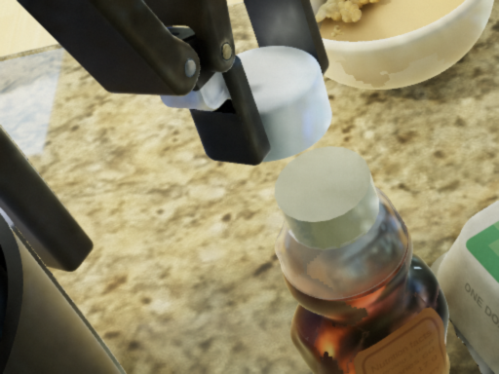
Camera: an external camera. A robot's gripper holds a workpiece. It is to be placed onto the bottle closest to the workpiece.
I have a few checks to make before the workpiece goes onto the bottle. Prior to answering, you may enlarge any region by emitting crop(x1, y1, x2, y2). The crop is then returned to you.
crop(160, 0, 450, 290)
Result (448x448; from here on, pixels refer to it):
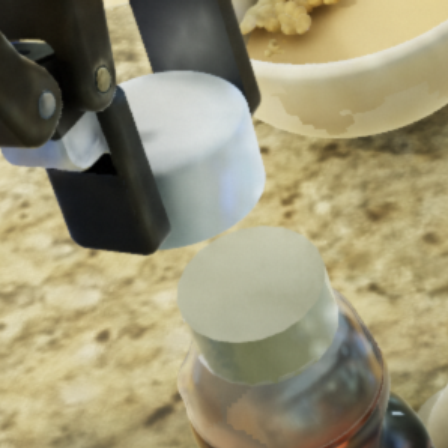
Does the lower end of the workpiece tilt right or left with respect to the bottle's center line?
left
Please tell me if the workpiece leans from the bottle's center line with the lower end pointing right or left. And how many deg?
6° left
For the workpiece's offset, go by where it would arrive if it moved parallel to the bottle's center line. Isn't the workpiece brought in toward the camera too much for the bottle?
No
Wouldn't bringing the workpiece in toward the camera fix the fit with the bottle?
Yes
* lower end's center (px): [172, 191]
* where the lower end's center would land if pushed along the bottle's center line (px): [209, 287]
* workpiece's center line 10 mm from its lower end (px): [164, 154]
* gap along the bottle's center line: 33.0 mm
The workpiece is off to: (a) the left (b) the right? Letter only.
a
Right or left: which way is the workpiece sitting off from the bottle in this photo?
left
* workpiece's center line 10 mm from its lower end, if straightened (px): [160, 159]
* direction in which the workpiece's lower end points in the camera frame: [0.20, 0.75, 0.63]
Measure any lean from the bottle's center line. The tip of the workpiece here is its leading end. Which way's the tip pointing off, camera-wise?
Toward the camera.
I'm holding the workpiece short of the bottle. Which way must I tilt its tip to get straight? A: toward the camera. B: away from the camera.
B
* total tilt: 9°
